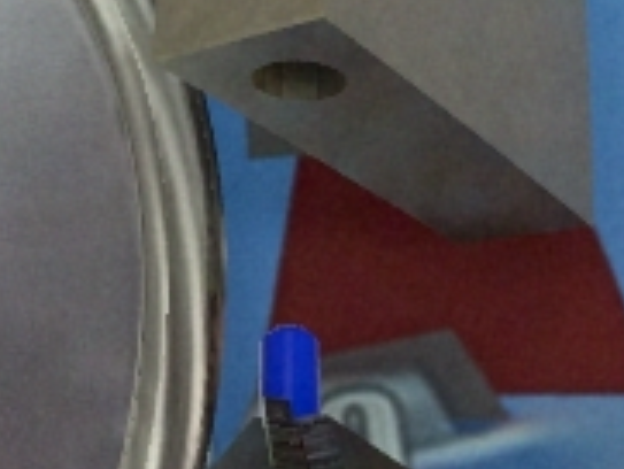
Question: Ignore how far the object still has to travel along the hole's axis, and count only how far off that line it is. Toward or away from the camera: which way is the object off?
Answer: Away from the camera

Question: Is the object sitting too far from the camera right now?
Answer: Yes

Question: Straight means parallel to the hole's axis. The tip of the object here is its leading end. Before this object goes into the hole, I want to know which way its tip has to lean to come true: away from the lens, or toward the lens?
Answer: Toward the lens

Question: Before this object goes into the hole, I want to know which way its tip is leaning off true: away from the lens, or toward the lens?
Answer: Away from the lens

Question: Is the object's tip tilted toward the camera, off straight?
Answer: No.
